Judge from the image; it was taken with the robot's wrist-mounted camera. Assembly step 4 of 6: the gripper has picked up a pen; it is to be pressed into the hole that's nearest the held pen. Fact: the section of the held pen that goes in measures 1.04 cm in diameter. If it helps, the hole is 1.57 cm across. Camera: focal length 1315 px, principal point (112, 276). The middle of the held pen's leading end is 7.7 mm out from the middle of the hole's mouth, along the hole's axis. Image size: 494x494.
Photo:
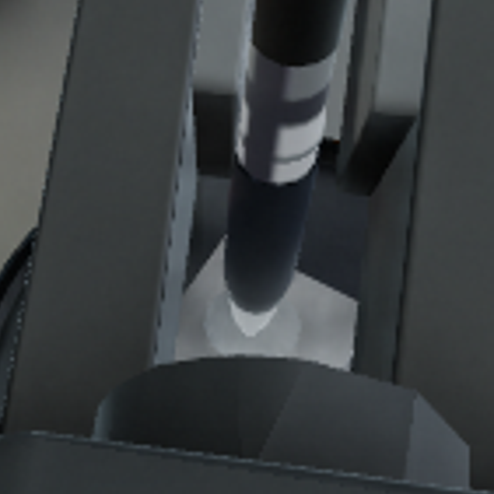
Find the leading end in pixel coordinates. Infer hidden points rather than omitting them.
(249, 328)
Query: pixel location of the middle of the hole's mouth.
(252, 324)
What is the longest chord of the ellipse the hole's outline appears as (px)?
96 px
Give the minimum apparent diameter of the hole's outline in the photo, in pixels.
79 px
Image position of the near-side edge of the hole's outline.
(246, 364)
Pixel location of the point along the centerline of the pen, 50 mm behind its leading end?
(275, 159)
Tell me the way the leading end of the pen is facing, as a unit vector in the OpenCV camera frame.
[0.03, 0.46, 0.89]
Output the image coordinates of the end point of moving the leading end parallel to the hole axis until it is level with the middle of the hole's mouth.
(246, 354)
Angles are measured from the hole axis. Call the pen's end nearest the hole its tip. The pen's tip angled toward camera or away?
away
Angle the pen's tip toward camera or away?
toward
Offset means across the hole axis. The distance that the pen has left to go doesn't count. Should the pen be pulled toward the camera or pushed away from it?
pushed
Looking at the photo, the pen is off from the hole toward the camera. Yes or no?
Yes
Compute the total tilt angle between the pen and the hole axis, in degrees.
7°
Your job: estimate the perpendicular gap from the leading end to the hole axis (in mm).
6.0 mm
